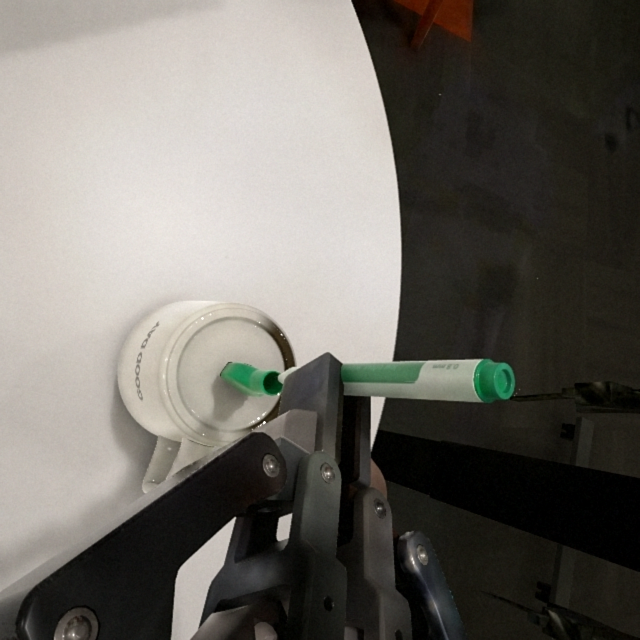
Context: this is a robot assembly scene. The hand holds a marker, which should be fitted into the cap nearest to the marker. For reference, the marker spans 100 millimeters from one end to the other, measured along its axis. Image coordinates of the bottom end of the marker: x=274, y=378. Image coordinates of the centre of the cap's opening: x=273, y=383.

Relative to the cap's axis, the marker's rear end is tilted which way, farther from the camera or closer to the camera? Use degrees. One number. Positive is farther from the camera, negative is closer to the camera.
+9

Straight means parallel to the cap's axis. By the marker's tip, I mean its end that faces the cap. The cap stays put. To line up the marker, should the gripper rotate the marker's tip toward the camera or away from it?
Rotate the tip 9° away from the camera.
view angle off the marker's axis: 32 deg

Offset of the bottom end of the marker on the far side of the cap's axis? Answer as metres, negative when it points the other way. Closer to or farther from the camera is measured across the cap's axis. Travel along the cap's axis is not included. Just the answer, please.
-0.0065

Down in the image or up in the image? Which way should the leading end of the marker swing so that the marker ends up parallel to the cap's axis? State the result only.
up

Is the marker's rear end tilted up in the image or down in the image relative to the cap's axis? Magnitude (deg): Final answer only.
3 deg up
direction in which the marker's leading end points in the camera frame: [-0.61, 0.09, 0.79]
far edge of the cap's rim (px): x=283, y=384
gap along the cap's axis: 0.0153 m
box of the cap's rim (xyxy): [263, 372, 283, 394]
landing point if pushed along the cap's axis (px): x=259, y=376
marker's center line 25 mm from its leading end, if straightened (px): x=302, y=380
